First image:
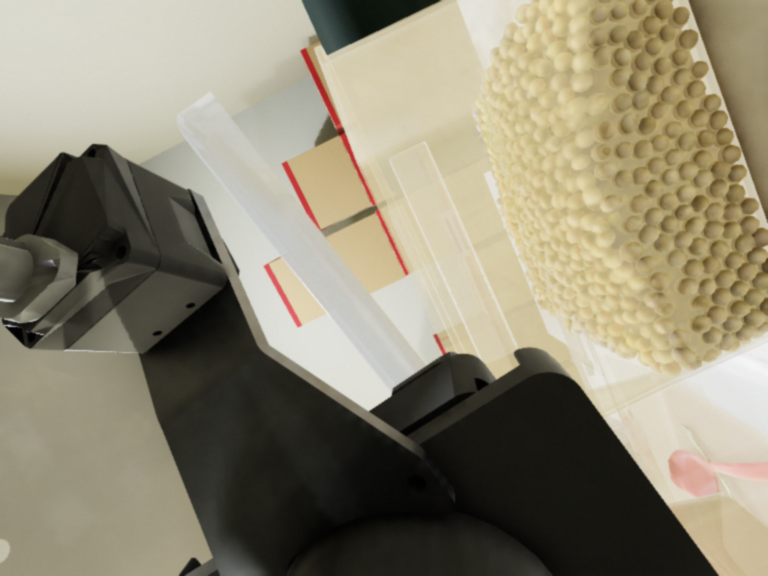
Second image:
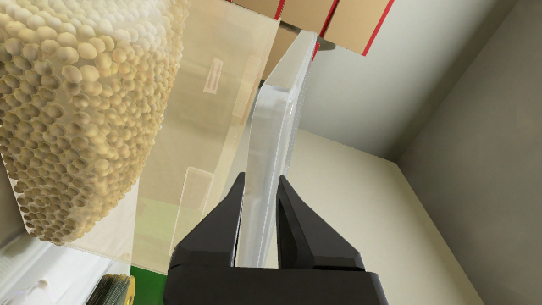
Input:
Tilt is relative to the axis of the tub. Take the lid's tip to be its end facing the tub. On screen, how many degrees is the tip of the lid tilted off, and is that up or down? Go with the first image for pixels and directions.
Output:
13°, up

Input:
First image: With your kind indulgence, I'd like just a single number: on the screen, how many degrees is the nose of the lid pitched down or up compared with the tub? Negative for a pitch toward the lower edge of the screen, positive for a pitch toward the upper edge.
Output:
+13°

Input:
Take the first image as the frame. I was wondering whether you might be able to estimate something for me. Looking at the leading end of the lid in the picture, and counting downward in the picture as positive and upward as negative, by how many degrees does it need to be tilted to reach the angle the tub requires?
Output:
+13°

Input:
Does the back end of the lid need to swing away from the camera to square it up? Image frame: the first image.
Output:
Yes

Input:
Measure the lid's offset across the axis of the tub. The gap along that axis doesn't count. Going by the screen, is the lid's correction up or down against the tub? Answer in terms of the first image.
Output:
The correction is down on the screen.

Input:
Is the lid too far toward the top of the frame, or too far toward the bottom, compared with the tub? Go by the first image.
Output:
Too far toward the top

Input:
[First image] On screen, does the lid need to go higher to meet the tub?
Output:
No
